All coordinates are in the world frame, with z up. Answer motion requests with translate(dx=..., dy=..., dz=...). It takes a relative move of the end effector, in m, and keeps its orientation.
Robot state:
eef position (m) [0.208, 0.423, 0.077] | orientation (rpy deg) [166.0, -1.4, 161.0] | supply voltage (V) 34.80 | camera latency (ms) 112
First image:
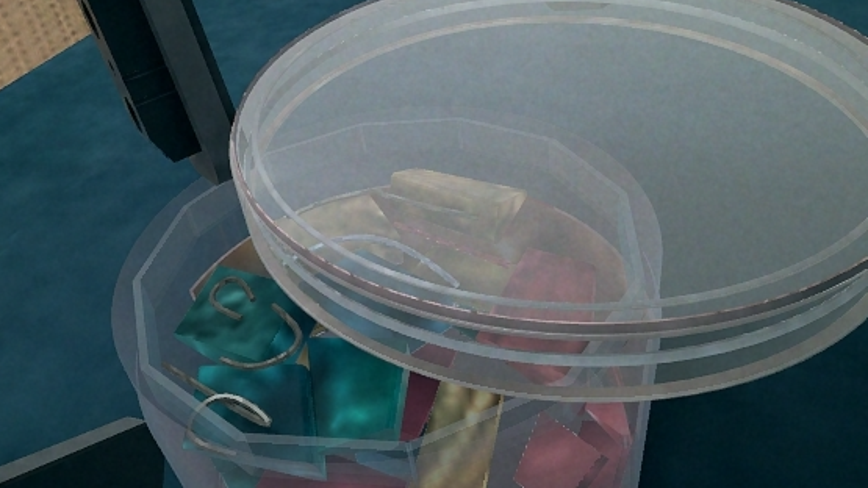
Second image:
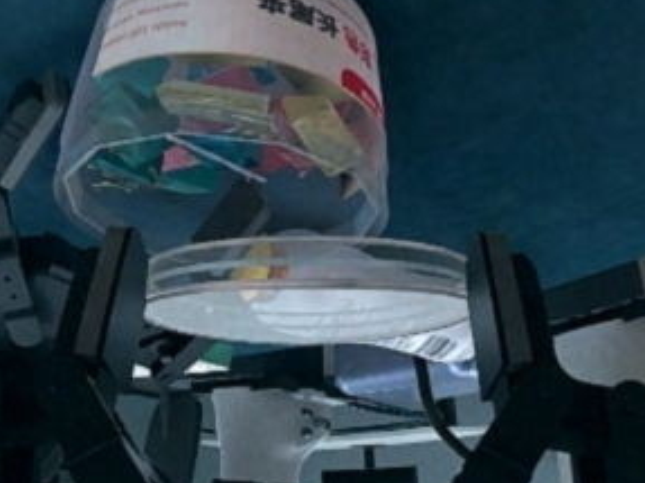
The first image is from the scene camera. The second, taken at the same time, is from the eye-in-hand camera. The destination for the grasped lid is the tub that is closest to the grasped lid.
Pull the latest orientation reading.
[166.0, -1.4, 161.0]
